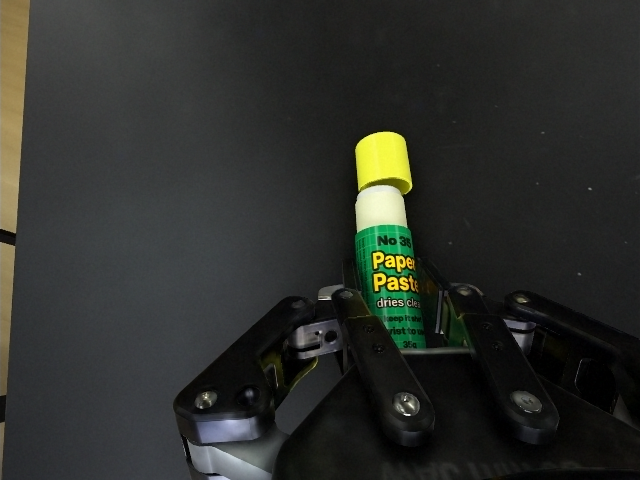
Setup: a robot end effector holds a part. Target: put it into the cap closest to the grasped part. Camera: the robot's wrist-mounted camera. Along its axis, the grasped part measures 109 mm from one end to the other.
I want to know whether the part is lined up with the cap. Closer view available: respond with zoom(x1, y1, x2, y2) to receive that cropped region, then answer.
zoom(290, 140, 520, 370)
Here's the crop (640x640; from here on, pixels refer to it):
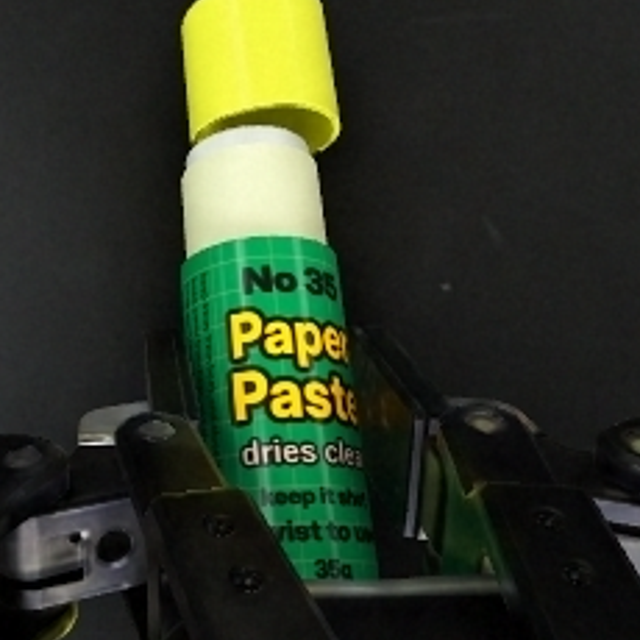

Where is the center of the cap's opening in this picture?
(264, 139)

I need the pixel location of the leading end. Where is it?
(246, 155)

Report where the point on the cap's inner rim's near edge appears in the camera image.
(262, 108)

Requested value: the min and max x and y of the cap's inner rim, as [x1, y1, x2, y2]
[198, 107, 334, 167]

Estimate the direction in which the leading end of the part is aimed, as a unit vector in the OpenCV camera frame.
[-0.02, -0.93, 0.37]

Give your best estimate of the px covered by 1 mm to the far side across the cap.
2.1

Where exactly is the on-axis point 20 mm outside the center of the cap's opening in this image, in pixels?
(275, 229)

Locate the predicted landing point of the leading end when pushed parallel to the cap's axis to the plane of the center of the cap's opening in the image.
(244, 138)

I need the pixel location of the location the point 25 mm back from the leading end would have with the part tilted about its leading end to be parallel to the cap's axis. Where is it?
(259, 271)

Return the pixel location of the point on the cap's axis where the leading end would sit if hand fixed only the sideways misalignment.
(266, 156)

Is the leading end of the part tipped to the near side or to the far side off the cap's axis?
Far side

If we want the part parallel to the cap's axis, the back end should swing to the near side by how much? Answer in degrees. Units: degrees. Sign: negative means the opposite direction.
-4
